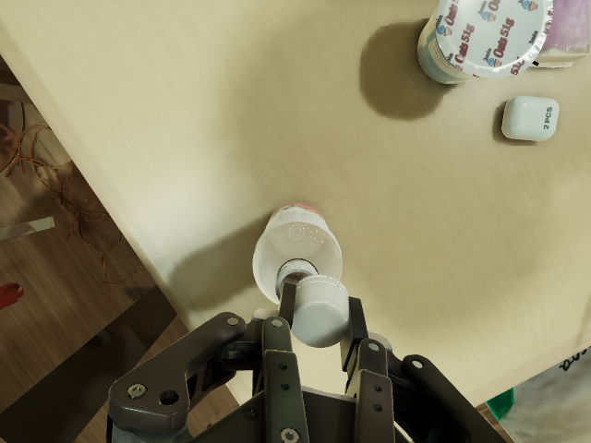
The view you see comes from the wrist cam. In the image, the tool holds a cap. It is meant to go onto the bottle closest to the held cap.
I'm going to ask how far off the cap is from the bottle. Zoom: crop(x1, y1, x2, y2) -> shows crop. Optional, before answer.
crop(250, 220, 400, 370)
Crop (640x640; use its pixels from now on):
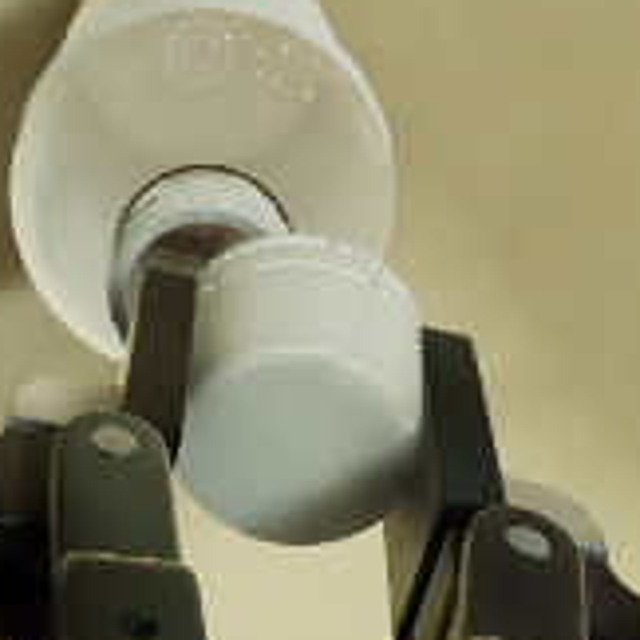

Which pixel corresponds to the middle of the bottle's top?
[204, 299]

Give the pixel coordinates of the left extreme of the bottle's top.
[111, 309]

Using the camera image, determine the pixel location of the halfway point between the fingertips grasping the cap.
[289, 365]

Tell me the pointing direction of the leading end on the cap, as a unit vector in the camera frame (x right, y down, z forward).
[0.08, -0.40, 0.91]

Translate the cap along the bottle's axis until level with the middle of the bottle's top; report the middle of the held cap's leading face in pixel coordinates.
[295, 323]

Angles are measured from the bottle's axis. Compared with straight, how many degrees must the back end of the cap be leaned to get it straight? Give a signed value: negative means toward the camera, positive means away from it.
-15°

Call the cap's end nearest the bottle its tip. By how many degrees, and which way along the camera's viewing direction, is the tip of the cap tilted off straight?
15° toward the camera

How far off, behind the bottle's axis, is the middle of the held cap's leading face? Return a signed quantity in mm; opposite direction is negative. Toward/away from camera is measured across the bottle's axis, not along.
5

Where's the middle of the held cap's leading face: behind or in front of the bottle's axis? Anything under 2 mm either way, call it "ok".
behind

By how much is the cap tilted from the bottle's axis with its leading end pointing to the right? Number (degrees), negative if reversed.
6

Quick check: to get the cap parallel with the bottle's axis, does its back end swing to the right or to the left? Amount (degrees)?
right, 6°
